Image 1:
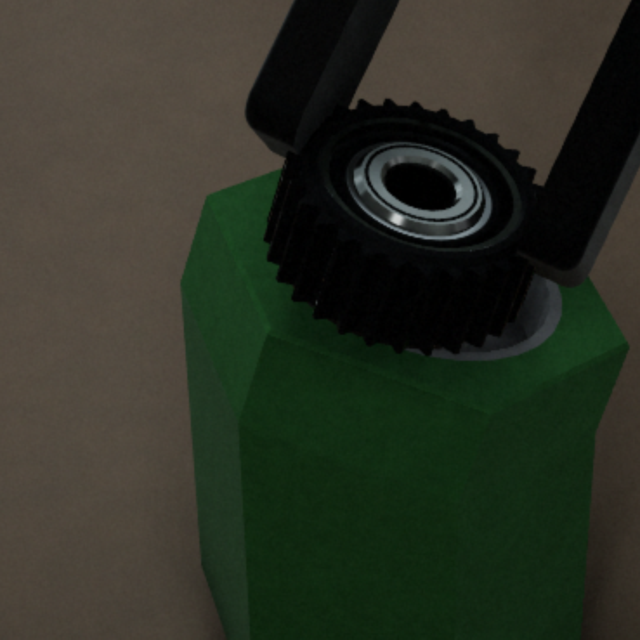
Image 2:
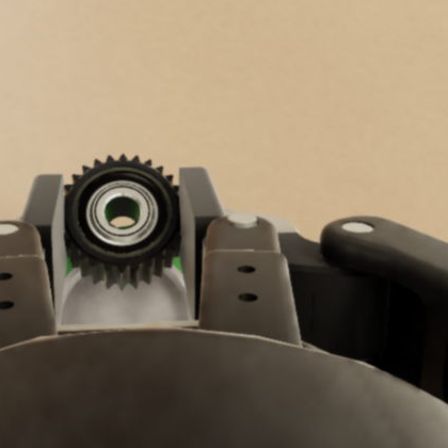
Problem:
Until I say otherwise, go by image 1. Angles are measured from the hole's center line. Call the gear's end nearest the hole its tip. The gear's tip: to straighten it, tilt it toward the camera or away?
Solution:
Toward, by 6.7°.
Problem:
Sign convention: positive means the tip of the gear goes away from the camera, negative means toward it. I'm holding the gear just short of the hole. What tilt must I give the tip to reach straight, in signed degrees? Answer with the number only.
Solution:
-6.7
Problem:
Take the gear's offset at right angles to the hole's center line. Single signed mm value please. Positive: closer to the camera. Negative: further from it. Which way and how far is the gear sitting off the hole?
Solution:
17.5
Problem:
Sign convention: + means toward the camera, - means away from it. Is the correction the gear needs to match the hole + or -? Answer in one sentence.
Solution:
The correction is -.
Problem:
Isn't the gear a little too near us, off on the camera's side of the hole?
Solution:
Yes
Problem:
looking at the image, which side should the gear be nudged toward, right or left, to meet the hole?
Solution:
right
